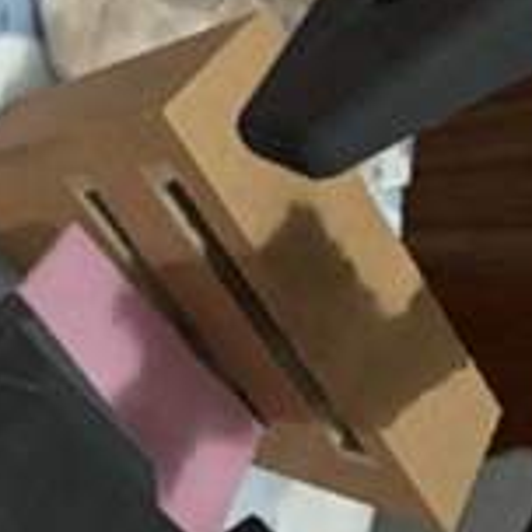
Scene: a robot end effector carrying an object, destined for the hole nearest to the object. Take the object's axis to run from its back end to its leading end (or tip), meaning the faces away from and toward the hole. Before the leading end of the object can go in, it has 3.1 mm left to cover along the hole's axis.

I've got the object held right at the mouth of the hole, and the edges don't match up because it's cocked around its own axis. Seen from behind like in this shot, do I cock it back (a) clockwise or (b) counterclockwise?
a
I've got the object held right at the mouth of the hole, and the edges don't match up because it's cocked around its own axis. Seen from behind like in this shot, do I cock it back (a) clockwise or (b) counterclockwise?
a
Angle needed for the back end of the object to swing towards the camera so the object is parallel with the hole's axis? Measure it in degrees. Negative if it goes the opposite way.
-5
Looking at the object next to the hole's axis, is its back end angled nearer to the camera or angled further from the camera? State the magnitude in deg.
5 degrees nearer
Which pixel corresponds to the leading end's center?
[169, 329]
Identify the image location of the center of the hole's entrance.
[177, 316]
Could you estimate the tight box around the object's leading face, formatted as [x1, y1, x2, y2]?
[66, 222, 264, 425]
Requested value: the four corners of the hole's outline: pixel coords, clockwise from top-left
[74, 192], [94, 189], [272, 429], [247, 422]
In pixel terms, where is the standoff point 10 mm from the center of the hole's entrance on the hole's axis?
[152, 349]
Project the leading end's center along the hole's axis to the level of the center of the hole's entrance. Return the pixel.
[177, 319]
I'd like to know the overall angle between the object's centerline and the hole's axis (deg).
8
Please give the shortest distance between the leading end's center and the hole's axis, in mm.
1.6
